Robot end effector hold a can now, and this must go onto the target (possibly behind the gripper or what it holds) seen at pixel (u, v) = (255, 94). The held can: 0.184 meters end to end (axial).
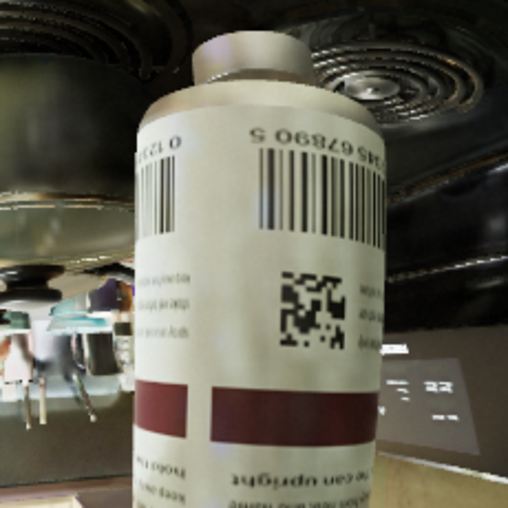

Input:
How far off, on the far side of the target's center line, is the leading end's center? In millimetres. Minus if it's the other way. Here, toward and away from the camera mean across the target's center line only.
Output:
1.8
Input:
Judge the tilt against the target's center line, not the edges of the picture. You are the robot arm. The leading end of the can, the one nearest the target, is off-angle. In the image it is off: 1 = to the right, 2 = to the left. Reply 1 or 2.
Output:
1
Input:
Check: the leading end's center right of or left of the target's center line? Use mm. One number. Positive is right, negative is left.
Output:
0.4
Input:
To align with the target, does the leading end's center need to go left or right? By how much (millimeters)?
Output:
left, 0.4 mm
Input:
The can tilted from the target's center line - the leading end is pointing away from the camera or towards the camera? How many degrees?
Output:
towards, 3.3°
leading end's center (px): (260, 119)
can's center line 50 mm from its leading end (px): (258, 340)
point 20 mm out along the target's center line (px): (264, 177)
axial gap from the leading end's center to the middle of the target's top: 5.4 mm
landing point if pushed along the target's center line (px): (258, 97)
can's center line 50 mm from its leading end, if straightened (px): (277, 340)
